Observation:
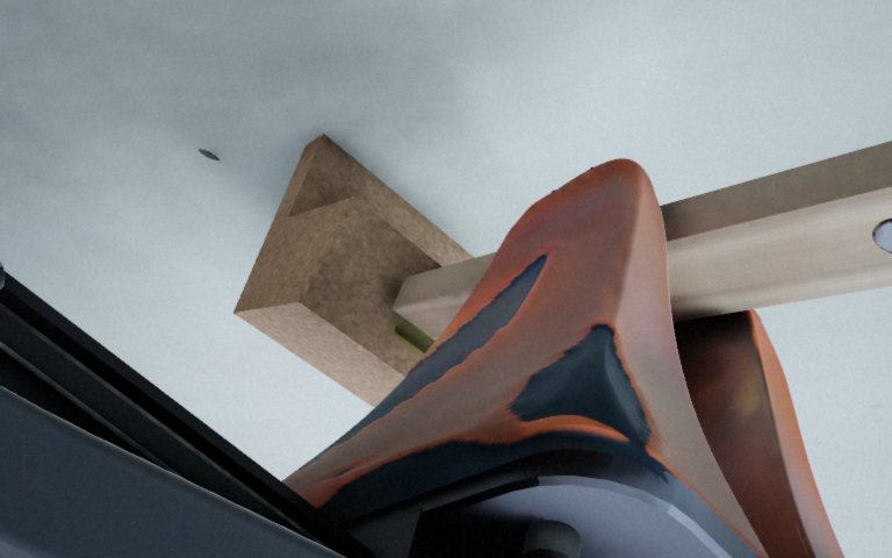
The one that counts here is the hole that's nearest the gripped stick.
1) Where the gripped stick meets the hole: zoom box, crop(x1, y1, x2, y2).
crop(300, 160, 540, 400)
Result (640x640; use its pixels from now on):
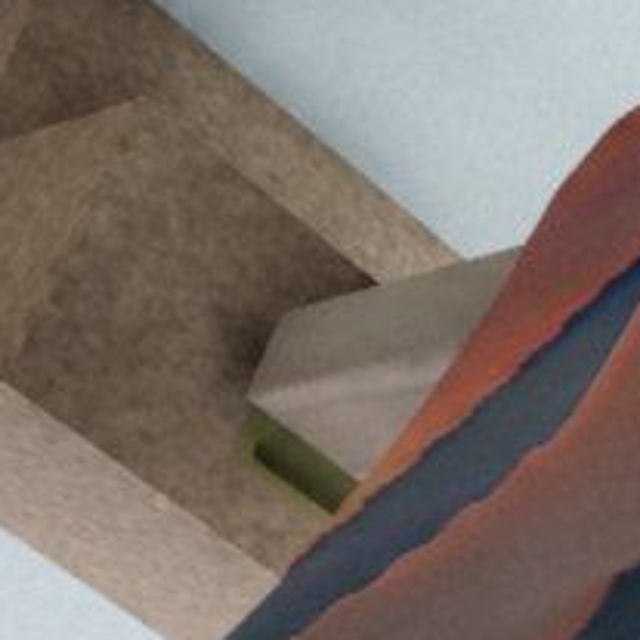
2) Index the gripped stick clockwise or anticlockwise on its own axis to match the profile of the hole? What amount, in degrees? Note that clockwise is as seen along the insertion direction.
0°
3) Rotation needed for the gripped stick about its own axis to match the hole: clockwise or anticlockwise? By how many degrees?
0°
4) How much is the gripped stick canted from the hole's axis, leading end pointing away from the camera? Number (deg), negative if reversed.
-3
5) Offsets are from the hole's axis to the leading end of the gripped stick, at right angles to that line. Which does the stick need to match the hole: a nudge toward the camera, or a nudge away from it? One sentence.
It needs a nudge away from the camera.
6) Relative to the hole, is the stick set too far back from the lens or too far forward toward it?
Too far forward toward the lens, 5 mm.
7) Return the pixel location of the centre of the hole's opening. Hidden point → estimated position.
[394, 467]
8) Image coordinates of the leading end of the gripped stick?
[350, 421]
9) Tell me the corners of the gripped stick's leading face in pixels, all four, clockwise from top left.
[281, 310], [452, 444], [419, 529], [242, 397]
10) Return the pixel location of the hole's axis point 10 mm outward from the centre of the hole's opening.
[480, 460]
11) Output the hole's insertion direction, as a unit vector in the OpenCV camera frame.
[-0.59, 0.10, 0.80]
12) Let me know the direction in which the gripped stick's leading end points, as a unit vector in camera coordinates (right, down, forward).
[-0.63, 0.17, 0.76]
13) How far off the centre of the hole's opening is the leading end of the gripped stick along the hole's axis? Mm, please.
2 mm
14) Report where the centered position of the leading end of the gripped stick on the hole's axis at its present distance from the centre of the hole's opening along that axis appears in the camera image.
[410, 466]
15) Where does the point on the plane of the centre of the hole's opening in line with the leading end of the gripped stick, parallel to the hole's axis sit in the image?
[335, 423]
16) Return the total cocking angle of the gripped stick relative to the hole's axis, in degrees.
5
